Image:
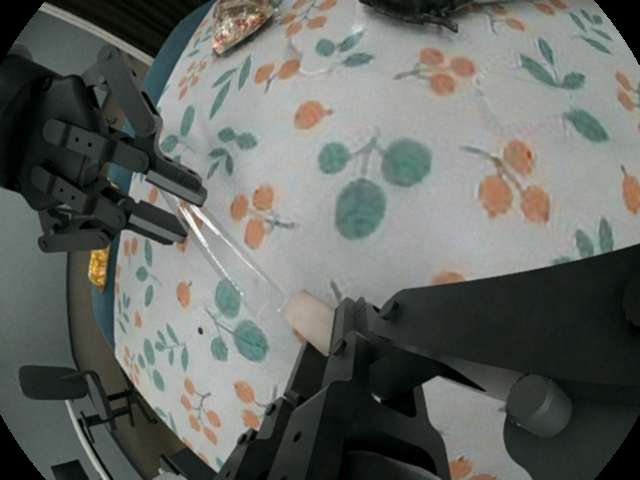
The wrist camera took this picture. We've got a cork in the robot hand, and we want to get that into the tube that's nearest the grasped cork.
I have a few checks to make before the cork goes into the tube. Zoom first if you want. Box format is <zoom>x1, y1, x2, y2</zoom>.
<zoom>230, 240, 330, 340</zoom>
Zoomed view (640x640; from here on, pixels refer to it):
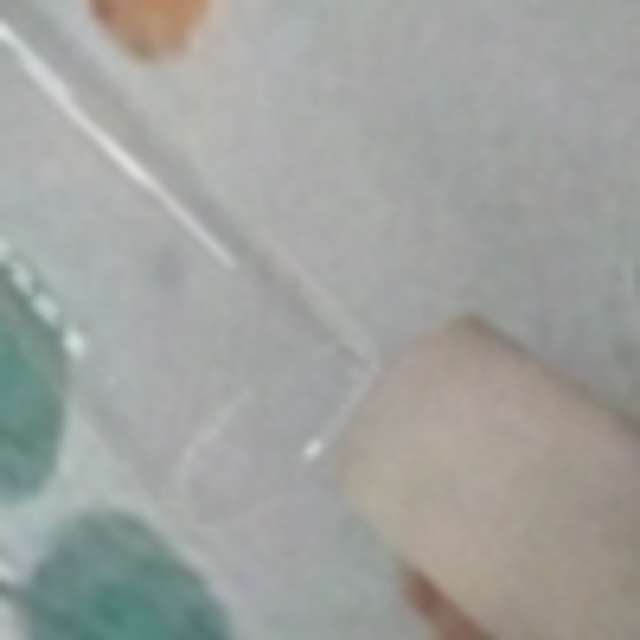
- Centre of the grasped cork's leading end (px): [404, 400]
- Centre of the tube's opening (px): [276, 437]
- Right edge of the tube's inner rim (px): [363, 354]
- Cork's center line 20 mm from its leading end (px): [625, 575]
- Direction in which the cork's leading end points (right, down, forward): [-0.77, -0.53, 0.36]
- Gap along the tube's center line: 4.6 mm
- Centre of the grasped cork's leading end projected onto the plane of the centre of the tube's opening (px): [360, 357]
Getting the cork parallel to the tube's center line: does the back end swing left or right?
Left
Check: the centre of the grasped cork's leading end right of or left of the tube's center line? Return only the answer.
Right
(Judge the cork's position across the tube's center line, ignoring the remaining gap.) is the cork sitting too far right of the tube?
yes
